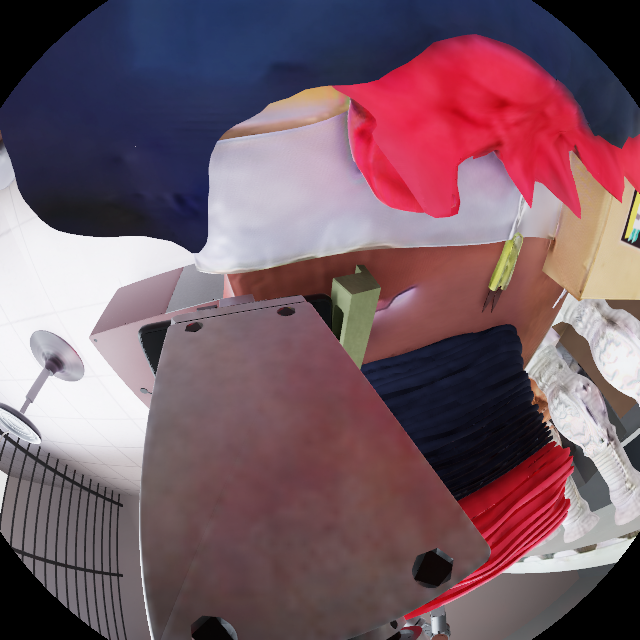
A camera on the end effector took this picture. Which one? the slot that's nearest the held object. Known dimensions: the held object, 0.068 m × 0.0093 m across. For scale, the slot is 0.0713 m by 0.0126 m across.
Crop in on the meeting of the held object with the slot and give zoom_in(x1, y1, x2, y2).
zoom_in(90, 180, 370, 460)
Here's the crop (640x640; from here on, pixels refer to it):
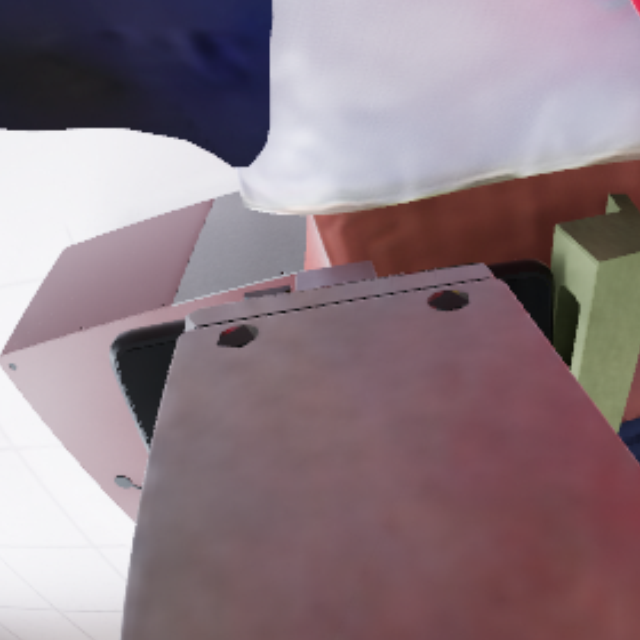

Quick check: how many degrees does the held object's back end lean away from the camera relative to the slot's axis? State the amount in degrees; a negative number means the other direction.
6

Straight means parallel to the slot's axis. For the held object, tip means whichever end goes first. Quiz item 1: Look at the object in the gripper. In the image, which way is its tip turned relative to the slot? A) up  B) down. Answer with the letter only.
B

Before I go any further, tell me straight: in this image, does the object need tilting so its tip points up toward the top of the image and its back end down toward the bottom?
Yes

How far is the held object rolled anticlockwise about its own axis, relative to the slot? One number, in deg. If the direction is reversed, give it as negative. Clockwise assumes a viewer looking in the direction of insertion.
9

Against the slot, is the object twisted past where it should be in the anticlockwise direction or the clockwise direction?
anticlockwise

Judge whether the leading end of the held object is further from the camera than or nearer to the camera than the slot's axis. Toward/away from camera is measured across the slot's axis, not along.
nearer

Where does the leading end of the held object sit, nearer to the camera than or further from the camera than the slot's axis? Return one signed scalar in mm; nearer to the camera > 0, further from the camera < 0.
7.1
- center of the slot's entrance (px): [558, 372]
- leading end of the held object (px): [550, 348]
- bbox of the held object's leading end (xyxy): [544, 264, 557, 421]
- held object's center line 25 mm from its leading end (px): [480, 362]
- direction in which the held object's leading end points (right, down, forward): [0.93, -0.18, 0.31]
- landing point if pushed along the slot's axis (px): [559, 345]
